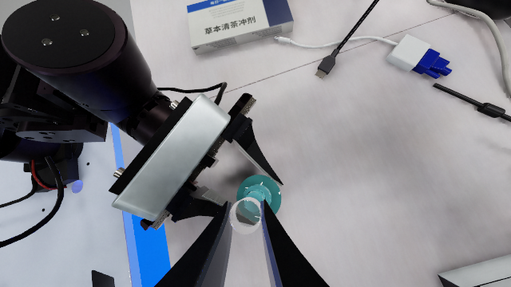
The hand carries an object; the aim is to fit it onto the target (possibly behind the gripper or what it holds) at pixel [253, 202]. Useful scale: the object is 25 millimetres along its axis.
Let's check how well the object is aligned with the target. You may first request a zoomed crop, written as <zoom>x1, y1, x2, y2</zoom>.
<zoom>220, 160, 320, 260</zoom>
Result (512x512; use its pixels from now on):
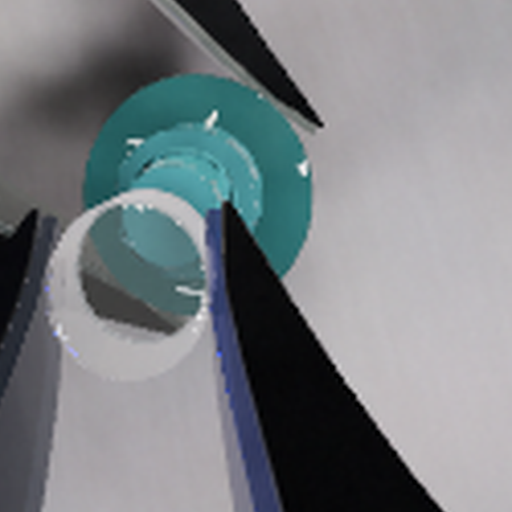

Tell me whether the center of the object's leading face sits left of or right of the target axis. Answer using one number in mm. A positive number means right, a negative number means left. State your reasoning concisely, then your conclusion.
Leading end at (146, 265), target at (170, 216)
Gap along the axis ≈ 1.8 mm
Pushed straight on, it lands at (147, 263)
Its miss has a component of 22.1 px left
Scale that way ≈ 6.82 px/mm
Offset = 22.1 / 6.82 = 3.2 mm
So: -3.2

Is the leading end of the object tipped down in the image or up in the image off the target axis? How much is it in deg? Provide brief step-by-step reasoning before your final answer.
Leading end at (146, 265)
20 mm back along its center line: (131, 282)
If it were straight, that would be at (121, 293)
The difference has a component of 10.9 px up in the image
At about 8.98 px/mm, that's 10.9 / 8.98 = 1.2 mm
Its tail end leans asin(1.2 / 20) = 3° that way, so its leading end points down in the image
So: Down, 3 degrees

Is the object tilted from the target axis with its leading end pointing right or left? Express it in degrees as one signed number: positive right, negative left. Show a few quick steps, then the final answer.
Leading end at (146, 265)
20 mm back along its center line: (131, 282)
If it were straight, that would be at (121, 293)
The difference has a component of 10.0 px right
At about 8.24 px/mm, that's 10.0 / 8.24 = 1.2 mm
Its tail end leans asin(1.2 / 20) = 3° that way, so its leading end points left
So: -3

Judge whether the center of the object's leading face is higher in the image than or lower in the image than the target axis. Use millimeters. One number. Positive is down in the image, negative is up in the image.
6.4

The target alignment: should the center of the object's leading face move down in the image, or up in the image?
Up

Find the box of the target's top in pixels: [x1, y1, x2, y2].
[121, 164, 219, 269]

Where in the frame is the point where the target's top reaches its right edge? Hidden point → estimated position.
(220, 217)

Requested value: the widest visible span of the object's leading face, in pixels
155 px

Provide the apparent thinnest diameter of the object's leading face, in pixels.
143 px

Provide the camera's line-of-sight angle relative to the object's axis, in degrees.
7 degrees

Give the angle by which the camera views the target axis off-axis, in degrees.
9 degrees
